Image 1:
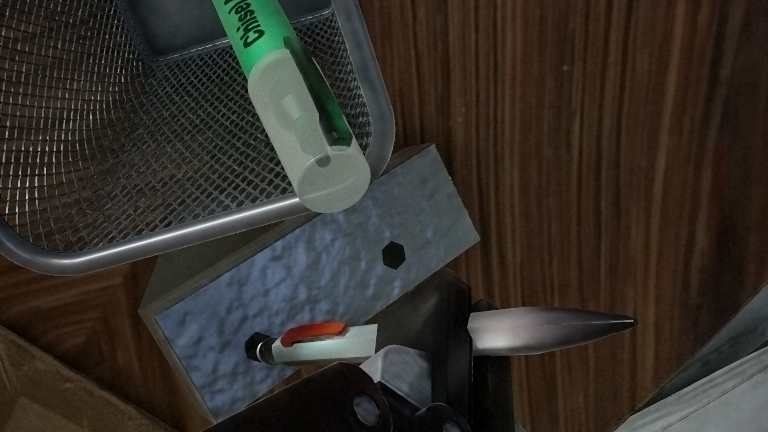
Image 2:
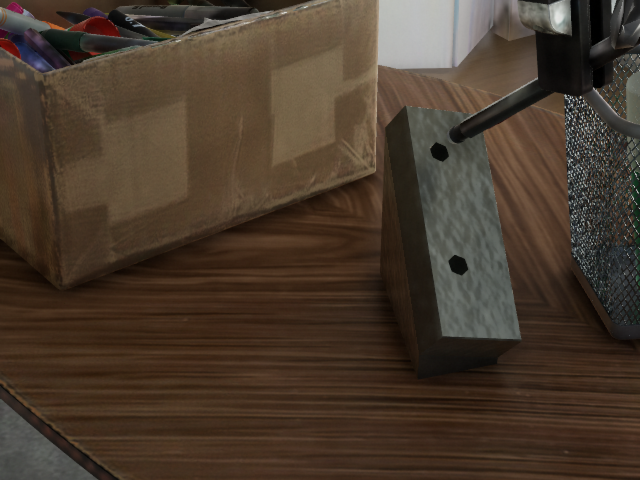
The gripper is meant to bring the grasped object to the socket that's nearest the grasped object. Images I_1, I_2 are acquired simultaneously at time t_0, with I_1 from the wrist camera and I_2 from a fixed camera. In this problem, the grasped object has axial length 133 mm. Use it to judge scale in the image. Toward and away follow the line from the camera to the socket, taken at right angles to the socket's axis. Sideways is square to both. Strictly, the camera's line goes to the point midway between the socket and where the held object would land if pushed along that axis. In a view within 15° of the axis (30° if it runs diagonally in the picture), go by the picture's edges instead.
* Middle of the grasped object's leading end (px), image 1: (266, 352)
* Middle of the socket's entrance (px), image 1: (258, 347)
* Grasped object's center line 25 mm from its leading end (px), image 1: (307, 348)
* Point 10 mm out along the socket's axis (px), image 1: (270, 351)
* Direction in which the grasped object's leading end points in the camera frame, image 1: [-0.56, 0.17, 0.81]
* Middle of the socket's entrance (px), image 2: (439, 152)
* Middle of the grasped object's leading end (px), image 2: (452, 137)
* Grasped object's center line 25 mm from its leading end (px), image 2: (485, 118)
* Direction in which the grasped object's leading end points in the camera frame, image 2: [-0.47, 0.25, 0.85]
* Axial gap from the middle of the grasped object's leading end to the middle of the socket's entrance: 11 mm
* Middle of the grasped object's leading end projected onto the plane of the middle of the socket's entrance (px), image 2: (440, 149)
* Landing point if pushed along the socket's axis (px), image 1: (253, 347)
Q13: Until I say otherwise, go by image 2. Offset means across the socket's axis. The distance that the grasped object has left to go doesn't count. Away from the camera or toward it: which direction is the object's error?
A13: Away from the camera.
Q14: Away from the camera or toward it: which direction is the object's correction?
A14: Toward the camera.
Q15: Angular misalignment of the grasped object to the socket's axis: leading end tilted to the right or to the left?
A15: Left
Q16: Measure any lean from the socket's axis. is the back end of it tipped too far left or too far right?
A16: right
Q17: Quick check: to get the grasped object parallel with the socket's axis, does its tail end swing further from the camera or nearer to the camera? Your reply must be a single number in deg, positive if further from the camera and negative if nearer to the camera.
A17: 3.5
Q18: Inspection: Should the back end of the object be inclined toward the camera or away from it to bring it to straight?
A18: The back end should be inclined 3.5° away from the camera.
